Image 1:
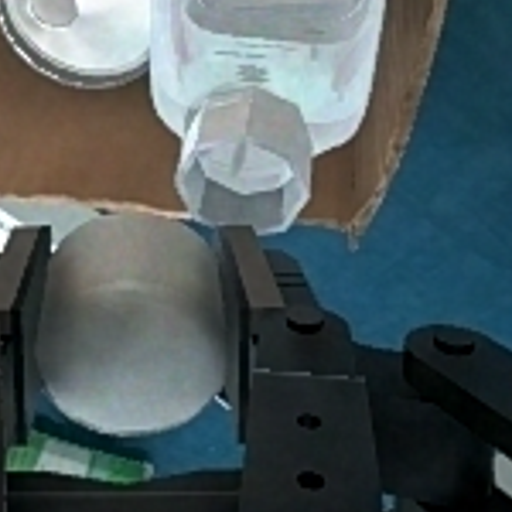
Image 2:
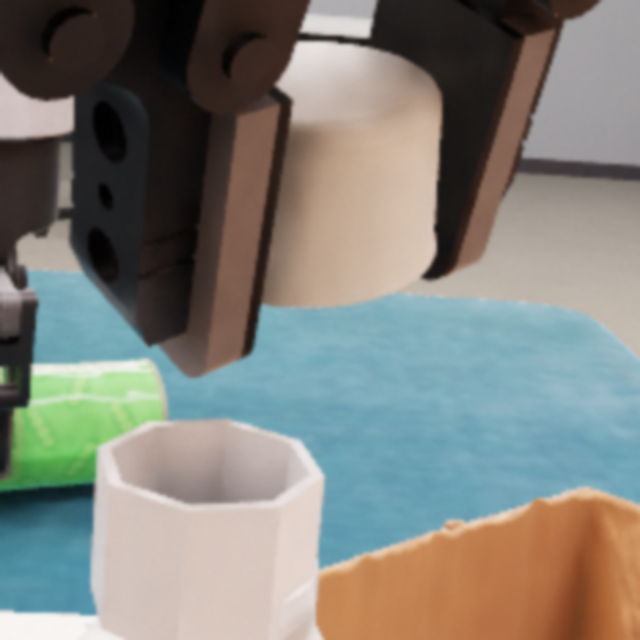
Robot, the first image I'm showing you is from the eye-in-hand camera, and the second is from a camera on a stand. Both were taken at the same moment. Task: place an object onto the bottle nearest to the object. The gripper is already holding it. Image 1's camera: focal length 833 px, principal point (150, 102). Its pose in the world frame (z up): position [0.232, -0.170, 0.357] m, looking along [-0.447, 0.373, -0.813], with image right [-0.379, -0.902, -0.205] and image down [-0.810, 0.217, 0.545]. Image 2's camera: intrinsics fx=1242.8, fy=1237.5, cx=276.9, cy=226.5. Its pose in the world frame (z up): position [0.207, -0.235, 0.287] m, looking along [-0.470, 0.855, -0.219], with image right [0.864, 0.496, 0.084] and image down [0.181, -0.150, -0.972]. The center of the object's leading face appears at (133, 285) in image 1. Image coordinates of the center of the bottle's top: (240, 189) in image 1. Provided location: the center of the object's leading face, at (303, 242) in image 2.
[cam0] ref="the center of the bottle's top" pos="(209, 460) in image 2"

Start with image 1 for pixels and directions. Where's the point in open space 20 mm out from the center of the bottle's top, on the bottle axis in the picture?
(227, 260)

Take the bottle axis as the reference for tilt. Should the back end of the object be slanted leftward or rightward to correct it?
It should be slanted leftward.

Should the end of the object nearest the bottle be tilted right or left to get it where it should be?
right

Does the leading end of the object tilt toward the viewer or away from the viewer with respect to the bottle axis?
away

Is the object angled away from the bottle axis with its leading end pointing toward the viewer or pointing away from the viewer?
away

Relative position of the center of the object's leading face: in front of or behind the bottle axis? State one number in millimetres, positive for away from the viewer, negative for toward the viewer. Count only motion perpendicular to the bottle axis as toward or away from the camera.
9.0

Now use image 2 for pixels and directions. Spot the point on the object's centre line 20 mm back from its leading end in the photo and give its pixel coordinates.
(305, 90)

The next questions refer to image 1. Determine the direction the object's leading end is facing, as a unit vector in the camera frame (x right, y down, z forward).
[-0.01, -0.43, 0.90]

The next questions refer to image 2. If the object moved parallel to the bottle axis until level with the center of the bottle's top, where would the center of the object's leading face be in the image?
(287, 417)

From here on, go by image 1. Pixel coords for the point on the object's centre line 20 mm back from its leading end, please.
(132, 364)

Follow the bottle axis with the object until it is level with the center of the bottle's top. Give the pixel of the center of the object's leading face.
(158, 203)

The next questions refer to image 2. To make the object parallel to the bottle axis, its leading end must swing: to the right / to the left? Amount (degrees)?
left, 4 degrees

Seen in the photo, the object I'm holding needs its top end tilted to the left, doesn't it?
No

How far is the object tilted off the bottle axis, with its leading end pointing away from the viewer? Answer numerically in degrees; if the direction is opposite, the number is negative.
14

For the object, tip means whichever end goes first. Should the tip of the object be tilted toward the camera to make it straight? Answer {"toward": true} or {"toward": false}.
{"toward": true}
